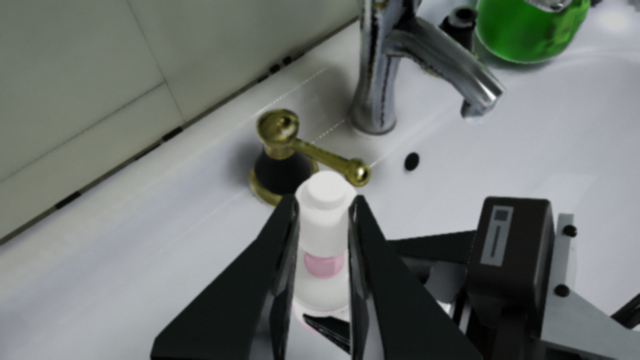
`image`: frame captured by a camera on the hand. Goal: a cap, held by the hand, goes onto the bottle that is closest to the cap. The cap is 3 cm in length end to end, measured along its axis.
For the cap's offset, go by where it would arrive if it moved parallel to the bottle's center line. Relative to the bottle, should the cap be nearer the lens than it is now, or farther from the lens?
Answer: Farther

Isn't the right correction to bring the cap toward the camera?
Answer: No

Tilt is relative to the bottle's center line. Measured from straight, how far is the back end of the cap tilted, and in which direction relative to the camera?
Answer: 11°, away from the camera

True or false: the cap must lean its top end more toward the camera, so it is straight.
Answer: True

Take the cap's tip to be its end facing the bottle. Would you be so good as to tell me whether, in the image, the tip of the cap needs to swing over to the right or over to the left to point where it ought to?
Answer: It needs to swing 2° over to the right.

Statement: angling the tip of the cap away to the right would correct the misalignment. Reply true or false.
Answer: true

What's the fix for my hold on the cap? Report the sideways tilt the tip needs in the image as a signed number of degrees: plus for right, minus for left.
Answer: 2°
